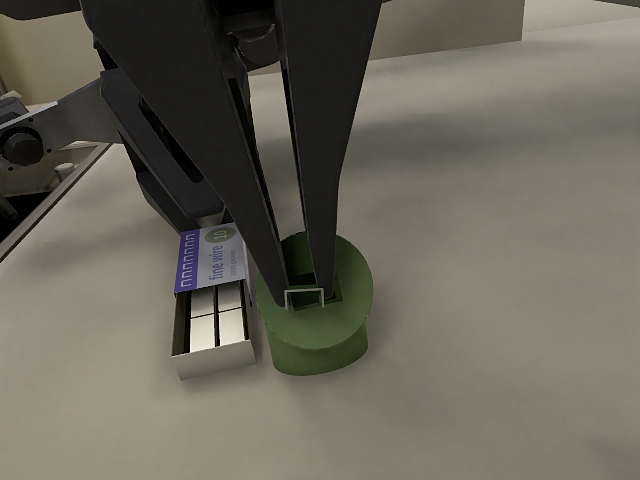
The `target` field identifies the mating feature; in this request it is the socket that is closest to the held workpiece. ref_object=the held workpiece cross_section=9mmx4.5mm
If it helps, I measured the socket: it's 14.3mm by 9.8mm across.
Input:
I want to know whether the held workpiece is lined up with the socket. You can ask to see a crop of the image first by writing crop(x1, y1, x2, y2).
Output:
crop(230, 210, 360, 340)
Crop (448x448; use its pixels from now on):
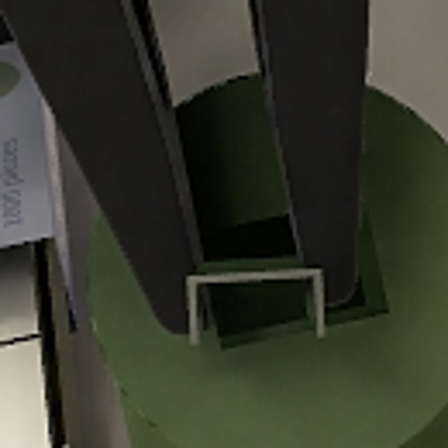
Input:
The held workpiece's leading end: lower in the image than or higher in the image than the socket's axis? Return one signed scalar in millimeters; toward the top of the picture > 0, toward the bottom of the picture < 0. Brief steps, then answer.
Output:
Leading end at [256, 286], socket at [293, 273]
Gap along the axis ≈ 1.4 mm
Pushed straight in, it lands at [255, 285]
Its miss has a component of 12.3 px toward the bottom of the picture
Scale that way ≈ 12.14 px/mm
Offset = 12.3 / 12.14 = 1.0 mm
Final answer: -1.0
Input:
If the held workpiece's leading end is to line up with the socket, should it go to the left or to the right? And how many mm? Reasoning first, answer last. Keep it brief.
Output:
Leading end at [256, 286], socket at [293, 273]
Gap along the axis ≈ 1.4 mm
Pushed straight in, it lands at [255, 285]
Its miss has a component of 38.3 px to the left
Scale that way ≈ 12.05 px/mm
Offset = 38.3 / 12.05 = 3.2 mm
Final answer: right, 3.2 mm
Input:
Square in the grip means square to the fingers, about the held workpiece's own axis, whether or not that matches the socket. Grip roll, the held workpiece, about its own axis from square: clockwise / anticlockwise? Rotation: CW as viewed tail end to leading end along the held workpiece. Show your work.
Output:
Across its leading end, its midline runs from [201, 289] to [311, 283]
Square in the fingers, that would run from [202, 297] to [310, 275]
So it's rolled about 9° clockwise
Final answer: clockwise
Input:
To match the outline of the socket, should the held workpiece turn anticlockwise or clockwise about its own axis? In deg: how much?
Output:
anticlockwise, 9°
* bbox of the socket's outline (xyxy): [196, 197, 389, 350]
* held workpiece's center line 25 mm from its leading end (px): [256, 306]
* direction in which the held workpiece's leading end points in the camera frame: [-0.03, 0.06, 1.00]
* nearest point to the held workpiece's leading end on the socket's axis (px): [294, 273]
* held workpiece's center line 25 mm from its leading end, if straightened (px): [279, 298]
